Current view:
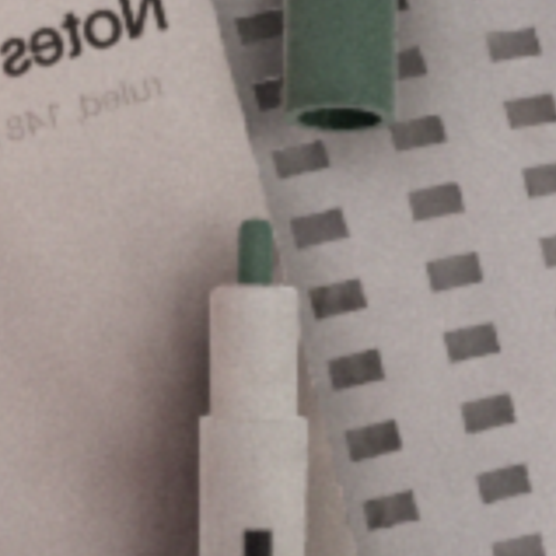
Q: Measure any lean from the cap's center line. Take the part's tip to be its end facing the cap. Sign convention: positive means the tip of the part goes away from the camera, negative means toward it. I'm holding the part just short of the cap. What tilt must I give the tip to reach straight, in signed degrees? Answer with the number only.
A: 4

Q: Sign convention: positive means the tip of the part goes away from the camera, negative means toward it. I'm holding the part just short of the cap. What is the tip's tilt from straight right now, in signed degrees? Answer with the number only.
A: -4

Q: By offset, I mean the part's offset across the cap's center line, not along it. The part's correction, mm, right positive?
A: 9.6 mm

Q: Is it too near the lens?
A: Yes

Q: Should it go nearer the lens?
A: No

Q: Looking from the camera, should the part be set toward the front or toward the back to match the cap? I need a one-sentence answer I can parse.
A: It should be set toward the back.
